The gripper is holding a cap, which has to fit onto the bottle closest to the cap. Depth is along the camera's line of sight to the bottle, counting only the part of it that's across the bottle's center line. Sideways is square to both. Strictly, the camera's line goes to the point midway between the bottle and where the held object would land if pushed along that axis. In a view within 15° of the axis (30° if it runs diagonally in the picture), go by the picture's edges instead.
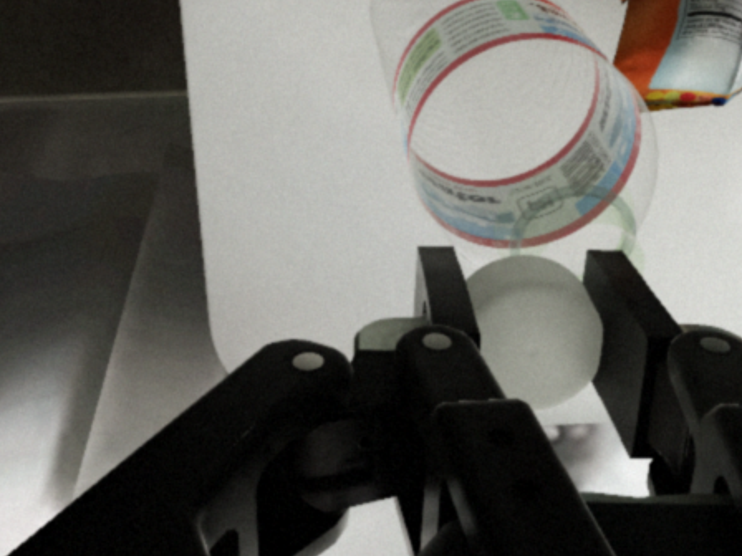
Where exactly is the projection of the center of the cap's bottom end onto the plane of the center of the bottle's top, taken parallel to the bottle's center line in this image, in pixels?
(490, 240)
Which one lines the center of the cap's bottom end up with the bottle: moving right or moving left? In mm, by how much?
right, 16.4 mm
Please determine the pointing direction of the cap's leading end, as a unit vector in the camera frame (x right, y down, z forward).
[-0.03, -0.33, 0.94]
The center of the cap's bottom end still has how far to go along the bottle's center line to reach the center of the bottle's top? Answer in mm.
28.2 mm
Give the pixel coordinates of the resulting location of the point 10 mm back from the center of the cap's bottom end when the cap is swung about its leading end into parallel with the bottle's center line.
(532, 356)
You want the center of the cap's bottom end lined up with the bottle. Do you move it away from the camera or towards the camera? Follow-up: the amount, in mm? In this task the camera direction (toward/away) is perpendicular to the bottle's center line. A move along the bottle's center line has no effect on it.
away, 9.3 mm
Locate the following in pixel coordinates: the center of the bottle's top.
(573, 243)
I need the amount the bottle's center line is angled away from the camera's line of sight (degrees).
38°
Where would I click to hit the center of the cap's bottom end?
(519, 321)
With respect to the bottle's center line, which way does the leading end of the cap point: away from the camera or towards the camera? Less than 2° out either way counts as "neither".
away
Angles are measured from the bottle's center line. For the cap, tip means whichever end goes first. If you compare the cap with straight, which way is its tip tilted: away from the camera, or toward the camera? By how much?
Away from the camera, 11 degrees
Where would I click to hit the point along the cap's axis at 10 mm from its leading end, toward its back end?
(529, 347)
